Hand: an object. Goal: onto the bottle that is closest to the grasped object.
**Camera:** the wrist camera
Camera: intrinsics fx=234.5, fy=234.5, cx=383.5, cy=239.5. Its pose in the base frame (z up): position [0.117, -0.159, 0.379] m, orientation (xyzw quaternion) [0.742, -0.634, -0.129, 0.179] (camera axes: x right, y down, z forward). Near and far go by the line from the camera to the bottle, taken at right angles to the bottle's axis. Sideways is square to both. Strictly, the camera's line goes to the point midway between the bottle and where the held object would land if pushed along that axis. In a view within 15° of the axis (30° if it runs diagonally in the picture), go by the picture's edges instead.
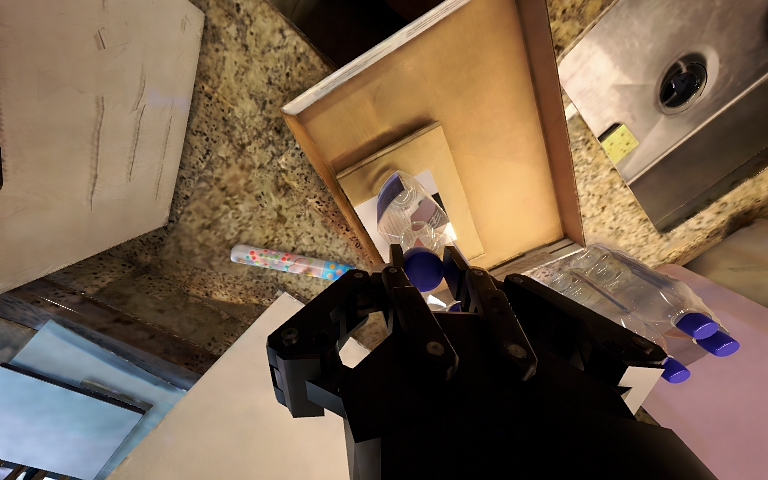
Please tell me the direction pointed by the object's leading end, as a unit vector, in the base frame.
[-0.27, -0.06, -0.96]
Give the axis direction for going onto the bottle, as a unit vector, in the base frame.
[0.00, 0.00, -1.00]
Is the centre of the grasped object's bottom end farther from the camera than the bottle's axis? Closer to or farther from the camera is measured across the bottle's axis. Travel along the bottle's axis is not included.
Yes
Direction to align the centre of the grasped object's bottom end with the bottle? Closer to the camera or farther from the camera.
Closer
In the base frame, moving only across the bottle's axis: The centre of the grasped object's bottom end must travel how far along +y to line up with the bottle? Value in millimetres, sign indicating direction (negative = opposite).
-4
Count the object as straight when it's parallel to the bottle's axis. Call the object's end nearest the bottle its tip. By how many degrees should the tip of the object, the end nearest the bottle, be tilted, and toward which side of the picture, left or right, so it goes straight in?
5° to the right
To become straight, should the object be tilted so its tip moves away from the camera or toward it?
It should be tilted so its tip moves toward the camera.
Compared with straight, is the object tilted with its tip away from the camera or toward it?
It's tilted with its tip away from the camera.
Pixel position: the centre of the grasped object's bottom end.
[418, 264]
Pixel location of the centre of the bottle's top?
[421, 246]
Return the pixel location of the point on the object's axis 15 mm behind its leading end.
[422, 270]
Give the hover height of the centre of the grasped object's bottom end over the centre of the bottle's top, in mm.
20
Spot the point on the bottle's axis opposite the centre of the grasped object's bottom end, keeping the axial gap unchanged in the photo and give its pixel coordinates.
[425, 258]
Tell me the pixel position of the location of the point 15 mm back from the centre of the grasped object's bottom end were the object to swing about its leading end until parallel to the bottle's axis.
[422, 275]
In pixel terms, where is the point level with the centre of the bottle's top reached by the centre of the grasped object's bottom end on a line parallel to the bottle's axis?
[414, 252]
